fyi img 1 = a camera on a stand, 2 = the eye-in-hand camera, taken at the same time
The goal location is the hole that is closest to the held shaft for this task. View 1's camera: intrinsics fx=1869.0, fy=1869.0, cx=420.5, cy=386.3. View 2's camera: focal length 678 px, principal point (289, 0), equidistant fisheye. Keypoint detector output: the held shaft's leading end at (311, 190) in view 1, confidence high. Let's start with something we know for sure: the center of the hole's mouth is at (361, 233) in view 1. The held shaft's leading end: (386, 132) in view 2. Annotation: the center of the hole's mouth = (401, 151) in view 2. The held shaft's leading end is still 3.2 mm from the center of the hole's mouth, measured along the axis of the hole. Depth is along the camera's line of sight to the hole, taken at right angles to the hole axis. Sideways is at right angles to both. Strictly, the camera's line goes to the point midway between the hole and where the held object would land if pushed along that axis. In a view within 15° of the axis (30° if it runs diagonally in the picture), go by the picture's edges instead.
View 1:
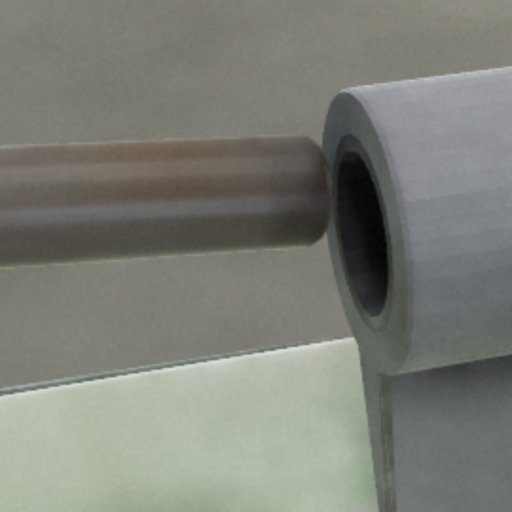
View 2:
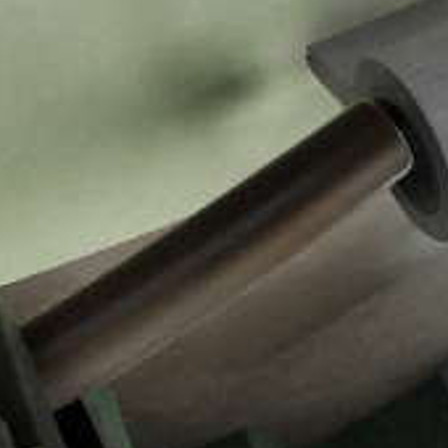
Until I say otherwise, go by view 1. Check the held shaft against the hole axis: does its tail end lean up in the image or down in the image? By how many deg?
4 degrees up

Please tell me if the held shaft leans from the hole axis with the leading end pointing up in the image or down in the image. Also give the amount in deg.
4 degrees down

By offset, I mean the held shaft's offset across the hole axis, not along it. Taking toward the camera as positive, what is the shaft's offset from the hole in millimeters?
-6 mm
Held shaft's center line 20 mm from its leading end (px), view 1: (135, 200)
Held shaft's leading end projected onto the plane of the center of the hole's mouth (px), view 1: (340, 186)
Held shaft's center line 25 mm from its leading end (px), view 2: (236, 241)
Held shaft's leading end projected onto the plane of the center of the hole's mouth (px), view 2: (406, 123)
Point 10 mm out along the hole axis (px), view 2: (341, 179)
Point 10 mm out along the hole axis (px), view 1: (270, 248)
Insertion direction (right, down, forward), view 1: [0.94, -0.17, 0.28]

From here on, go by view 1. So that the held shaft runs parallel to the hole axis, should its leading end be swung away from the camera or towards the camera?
Towards

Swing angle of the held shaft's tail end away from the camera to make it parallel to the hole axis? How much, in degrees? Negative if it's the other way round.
11
